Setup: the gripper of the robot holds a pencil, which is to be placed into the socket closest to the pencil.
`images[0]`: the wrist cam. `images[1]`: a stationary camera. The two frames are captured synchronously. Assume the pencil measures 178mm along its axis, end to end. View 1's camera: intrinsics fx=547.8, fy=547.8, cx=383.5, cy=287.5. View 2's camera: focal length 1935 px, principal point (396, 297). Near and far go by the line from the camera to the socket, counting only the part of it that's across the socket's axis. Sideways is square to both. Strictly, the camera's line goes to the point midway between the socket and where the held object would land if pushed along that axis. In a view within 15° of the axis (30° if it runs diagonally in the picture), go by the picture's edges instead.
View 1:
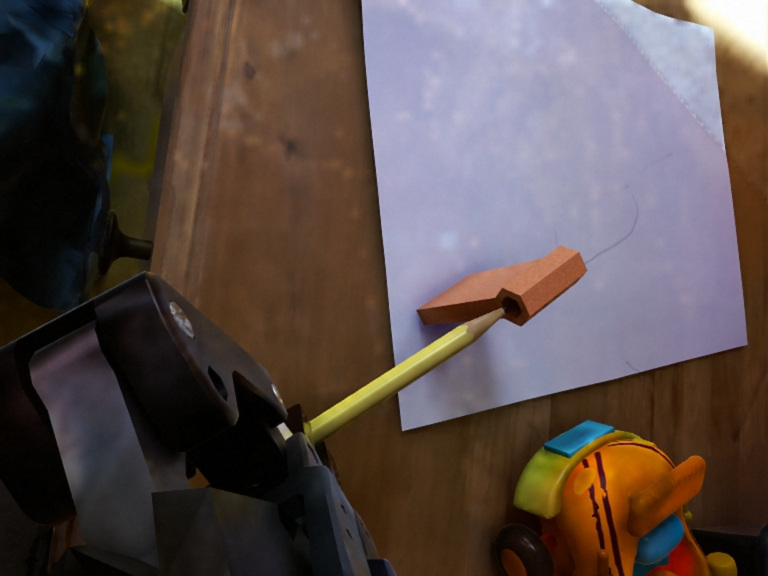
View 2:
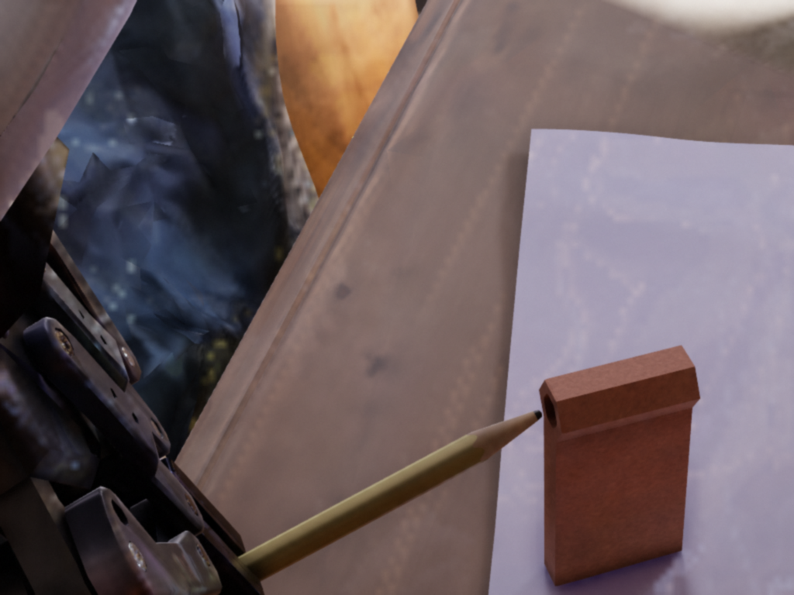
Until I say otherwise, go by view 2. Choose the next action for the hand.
Tilt the pencil's tail end 14.0 degrees up in the image and 11.4 degrees closer to the camera, pivoting on its leading end. Shift the pencil 0.6 mm closer to the camera. Then guide it straight in.
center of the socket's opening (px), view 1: (511, 307)
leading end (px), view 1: (506, 308)
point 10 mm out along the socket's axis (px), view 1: (492, 321)
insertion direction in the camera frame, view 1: [0.75, -0.46, 0.48]
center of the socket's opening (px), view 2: (550, 411)
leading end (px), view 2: (541, 412)
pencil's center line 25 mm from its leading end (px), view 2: (444, 464)
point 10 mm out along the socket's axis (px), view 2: (508, 422)
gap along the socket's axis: 1.8 mm
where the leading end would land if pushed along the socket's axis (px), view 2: (549, 410)
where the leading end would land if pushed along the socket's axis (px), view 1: (510, 305)
